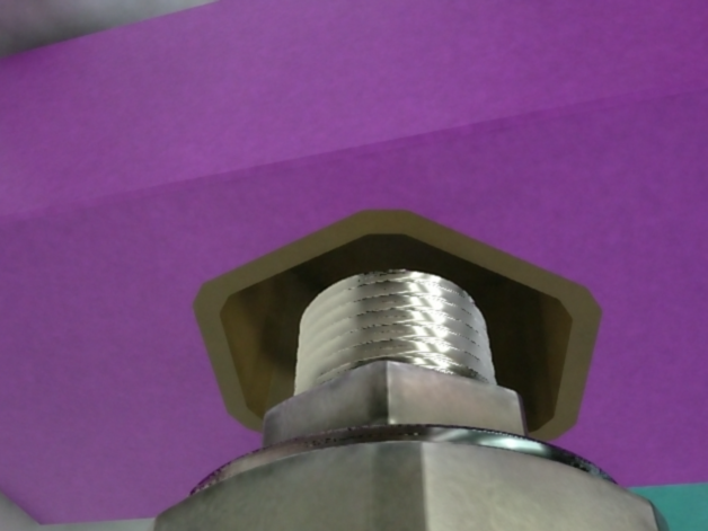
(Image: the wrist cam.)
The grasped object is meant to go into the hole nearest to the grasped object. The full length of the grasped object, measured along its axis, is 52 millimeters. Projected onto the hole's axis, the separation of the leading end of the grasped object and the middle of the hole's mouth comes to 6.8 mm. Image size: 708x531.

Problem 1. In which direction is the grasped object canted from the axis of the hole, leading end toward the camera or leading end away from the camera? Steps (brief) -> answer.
If it were straight, the grasped object would be seen about 49° from end-on
It's seen about 52° from end-on
Its back end leans 52 - 49 = 3° away from the camera, so its leading end points toward the camera
Answer: Toward
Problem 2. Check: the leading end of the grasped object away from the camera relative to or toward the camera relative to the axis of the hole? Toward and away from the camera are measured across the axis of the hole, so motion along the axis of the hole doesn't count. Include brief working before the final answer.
Leading end at x=391, y=327, hole at x=394, y=367
Gap along the axis ≈ 6.8 mm
Pushed straight in, it lands at x=394, y=282
Its miss has a component of 84.8 px toward the camera
Scale that way ≈ 5.35 px/mm
Offset = 84.8 / 5.35 = 15.9 mm
Answer: Toward
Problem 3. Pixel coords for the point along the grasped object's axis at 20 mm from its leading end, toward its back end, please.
x=399, y=501
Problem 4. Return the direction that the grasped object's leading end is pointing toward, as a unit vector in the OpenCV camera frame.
[0.00, -0.74, 0.67]
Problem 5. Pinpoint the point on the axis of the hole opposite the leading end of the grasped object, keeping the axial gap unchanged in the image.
x=391, y=411
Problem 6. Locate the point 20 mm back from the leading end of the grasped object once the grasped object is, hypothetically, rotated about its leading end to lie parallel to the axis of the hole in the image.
x=380, y=496
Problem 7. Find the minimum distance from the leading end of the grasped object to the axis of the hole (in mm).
15.9 mm
